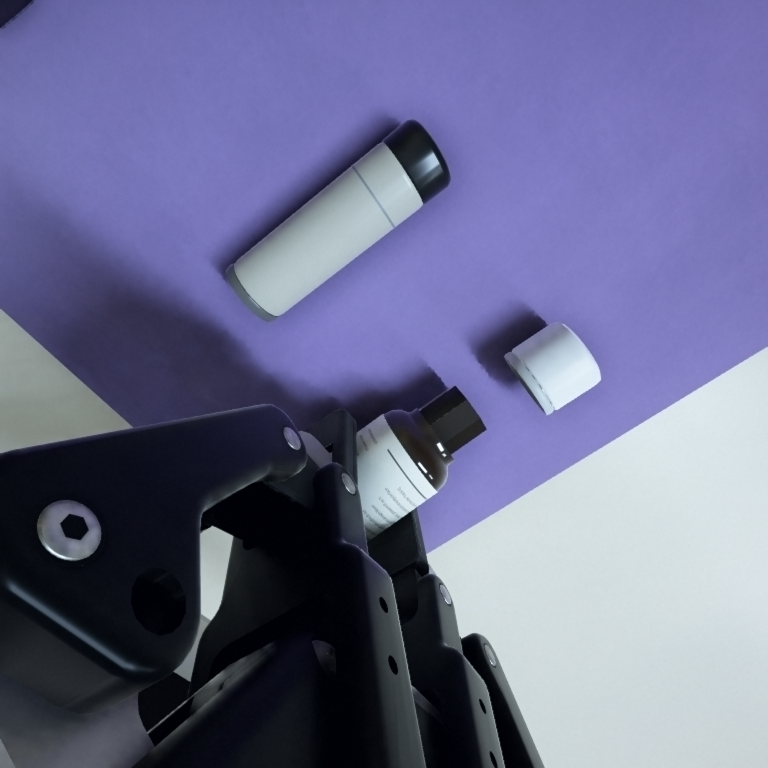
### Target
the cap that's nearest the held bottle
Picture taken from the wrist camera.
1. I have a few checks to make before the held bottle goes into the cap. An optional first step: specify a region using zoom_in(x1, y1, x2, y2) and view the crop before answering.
zoom_in(290, 270, 620, 600)
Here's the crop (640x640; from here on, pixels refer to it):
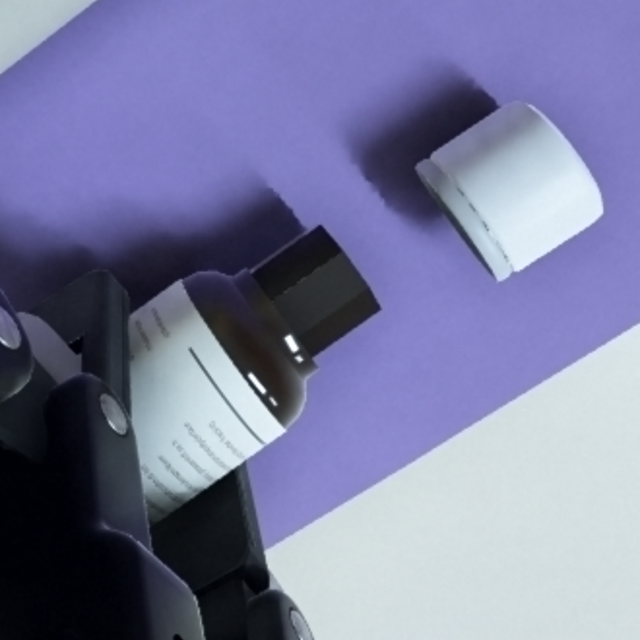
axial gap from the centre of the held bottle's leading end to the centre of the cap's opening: 17 mm
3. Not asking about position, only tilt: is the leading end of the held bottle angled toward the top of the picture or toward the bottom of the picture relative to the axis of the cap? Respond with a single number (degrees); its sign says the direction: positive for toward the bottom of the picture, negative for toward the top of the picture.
-2
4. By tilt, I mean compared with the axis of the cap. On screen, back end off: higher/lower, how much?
Lower, 2°
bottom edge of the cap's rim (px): (493, 276)
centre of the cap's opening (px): (455, 223)
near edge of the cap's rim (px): (459, 222)
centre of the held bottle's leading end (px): (348, 265)
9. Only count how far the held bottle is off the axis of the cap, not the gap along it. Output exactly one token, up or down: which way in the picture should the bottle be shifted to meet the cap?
down
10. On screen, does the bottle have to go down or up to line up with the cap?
Down
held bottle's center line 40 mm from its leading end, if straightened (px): (141, 402)
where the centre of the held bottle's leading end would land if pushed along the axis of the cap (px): (442, 202)
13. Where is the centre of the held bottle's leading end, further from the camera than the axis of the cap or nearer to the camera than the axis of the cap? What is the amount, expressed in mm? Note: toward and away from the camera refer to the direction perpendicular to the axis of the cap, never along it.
Unclear from this view: somewhere between 11 mm nearer and 11 mm further. I'd look again from closer, or from another side.
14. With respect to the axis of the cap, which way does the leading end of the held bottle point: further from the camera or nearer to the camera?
further
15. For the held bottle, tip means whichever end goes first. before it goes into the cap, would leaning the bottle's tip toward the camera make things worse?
no
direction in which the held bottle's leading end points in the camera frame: [0.81, -0.58, -0.03]
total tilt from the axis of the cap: 10 degrees
